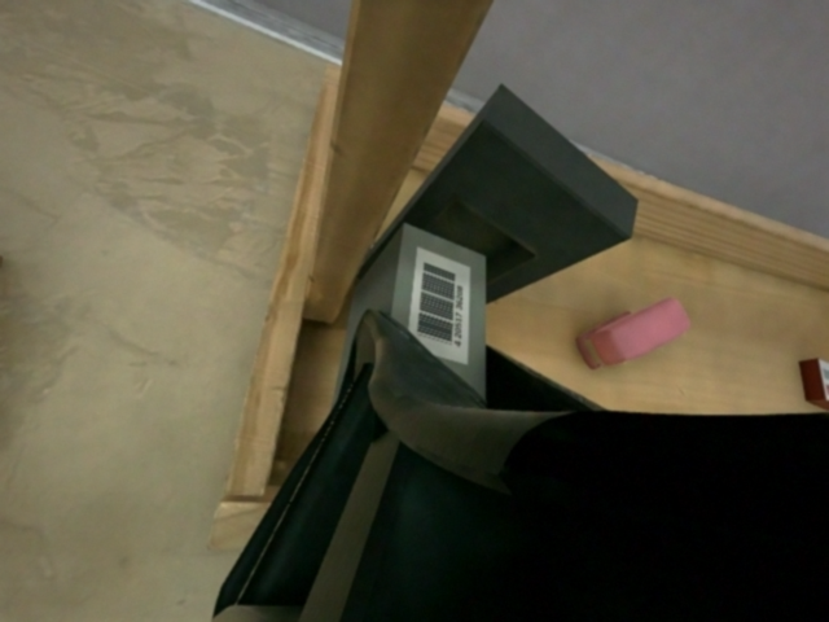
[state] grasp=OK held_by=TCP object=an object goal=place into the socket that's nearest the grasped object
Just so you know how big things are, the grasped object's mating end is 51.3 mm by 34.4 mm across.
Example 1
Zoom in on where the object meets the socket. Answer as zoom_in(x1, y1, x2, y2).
zoom_in(280, 110, 580, 410)
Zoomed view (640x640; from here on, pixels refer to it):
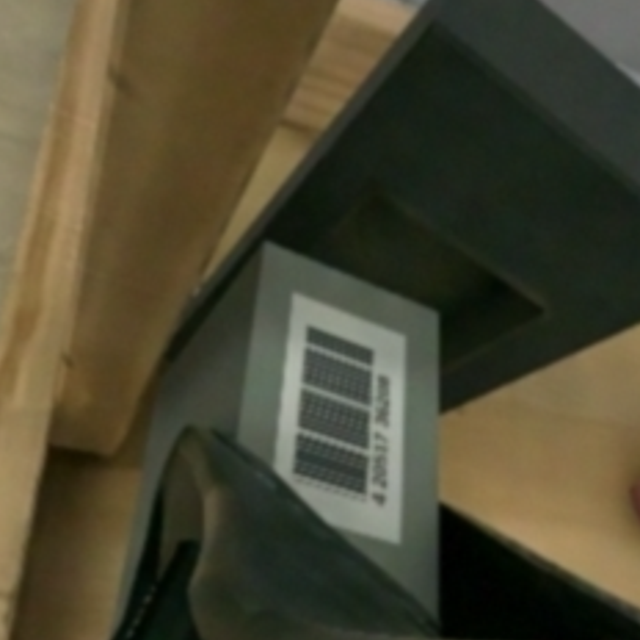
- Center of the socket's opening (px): (380, 312)
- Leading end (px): (287, 349)
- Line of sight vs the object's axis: 54 degrees
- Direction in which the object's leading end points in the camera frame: [0.09, -0.86, 0.50]
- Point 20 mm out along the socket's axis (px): (346, 392)
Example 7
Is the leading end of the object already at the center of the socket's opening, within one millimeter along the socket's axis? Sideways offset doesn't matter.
No
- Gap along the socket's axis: 1.6 cm
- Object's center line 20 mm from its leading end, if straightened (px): (245, 435)
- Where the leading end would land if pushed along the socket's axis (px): (317, 285)
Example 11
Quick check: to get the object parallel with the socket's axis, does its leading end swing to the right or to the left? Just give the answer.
Right
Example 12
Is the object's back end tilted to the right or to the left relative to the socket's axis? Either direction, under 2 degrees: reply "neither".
Right
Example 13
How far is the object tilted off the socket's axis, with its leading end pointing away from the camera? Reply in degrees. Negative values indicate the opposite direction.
+7
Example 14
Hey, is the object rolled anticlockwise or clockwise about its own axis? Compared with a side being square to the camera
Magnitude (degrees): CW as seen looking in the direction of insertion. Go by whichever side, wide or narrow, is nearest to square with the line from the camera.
Clockwise, 24 degrees
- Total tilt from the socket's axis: 17 degrees
